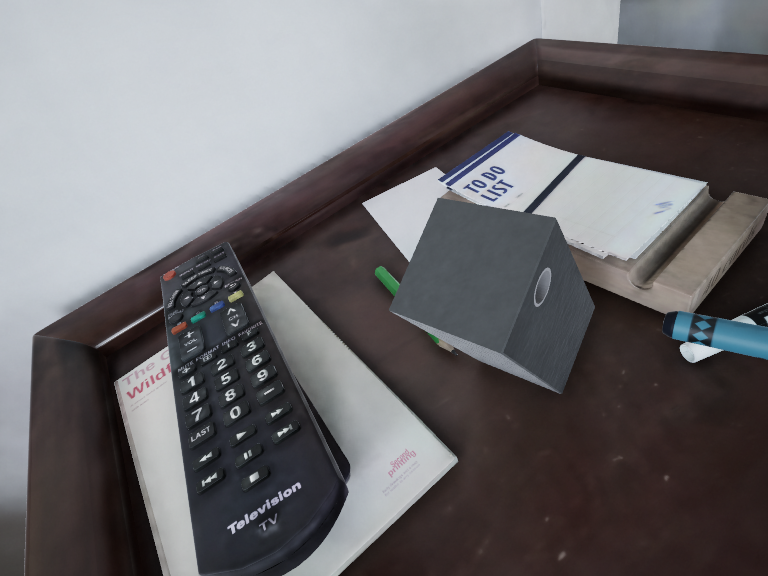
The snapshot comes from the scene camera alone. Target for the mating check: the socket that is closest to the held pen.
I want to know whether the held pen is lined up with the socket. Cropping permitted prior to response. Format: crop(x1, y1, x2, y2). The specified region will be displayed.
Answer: crop(368, 176, 768, 576)
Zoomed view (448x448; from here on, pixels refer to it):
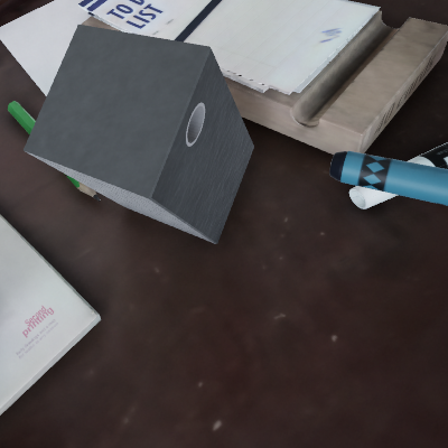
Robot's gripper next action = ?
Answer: Swing the held pen's back end 4° down in the image, pivoting on its leading end. Move the held pen 6.7 mm towards the camera. Then guide it straight in.
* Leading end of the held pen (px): (330, 163)
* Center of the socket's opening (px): (195, 124)
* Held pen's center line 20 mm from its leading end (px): (433, 184)
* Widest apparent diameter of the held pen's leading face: 27 px
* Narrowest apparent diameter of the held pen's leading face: 3 px
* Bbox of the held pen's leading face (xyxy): [326, 150, 334, 177]
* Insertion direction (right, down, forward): [-0.76, -0.26, 0.59]
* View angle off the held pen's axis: 84°
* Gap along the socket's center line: 32.7 mm
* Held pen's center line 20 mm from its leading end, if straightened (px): (431, 191)
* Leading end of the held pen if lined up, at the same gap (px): (329, 160)
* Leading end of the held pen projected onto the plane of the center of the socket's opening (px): (202, 128)
